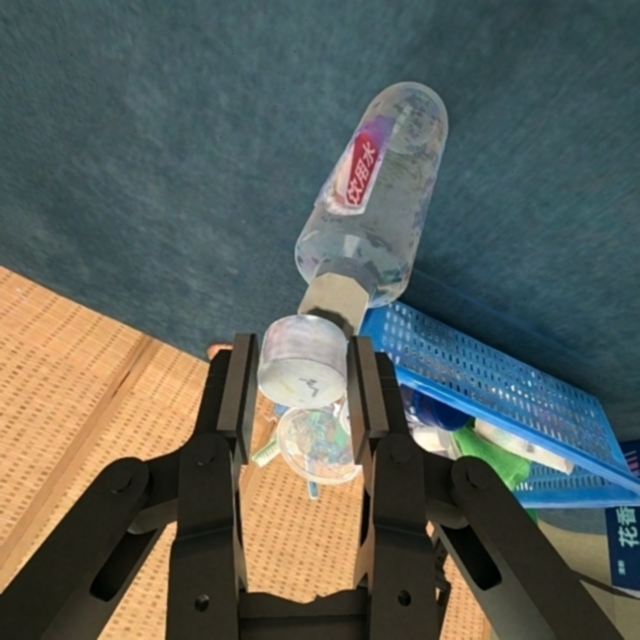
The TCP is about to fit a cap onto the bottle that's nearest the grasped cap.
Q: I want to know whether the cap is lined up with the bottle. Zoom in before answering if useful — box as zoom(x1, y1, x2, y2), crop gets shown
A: zoom(250, 260, 410, 420)
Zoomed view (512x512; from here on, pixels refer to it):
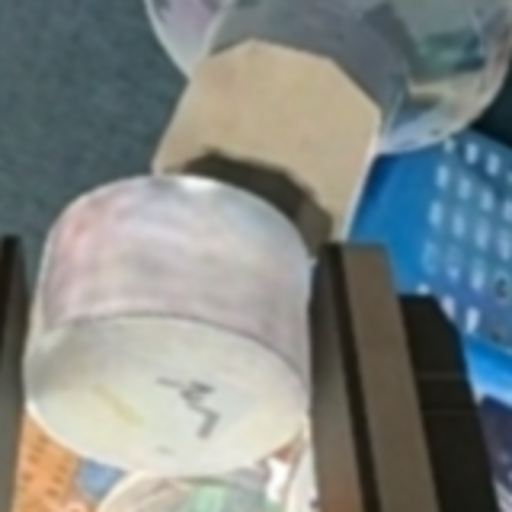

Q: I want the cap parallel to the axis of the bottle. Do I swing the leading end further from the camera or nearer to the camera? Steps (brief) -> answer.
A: If it were straight, the cap would be seen about 63° from end-on
It's seen about 51° from end-on
Its tail end leans 63 - 51 = 12° nearer to the camera, so its leading end points further from the camera
Answer: Nearer

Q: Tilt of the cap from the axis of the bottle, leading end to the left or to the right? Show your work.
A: Leading end at (178, 260)
20 mm back along its center line: (164, 396)
If it were straight, that would be at (119, 401)
The difference has a component of 39.8 px to the right
At about 8.7 px/mm, that's 39.8 / 8.7 = 4.6 mm
Its tail end leans asin(4.6 / 20) = 13° that way, so its leading end points to the left
Answer: Left
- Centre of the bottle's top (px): (244, 213)
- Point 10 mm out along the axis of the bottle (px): (219, 277)
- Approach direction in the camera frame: [0.32, -0.79, 0.52]
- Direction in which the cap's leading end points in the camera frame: [0.05, -0.73, 0.68]
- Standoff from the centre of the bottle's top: 9.8 mm
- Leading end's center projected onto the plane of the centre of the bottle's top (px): (204, 198)
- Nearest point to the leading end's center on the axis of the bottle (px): (220, 275)
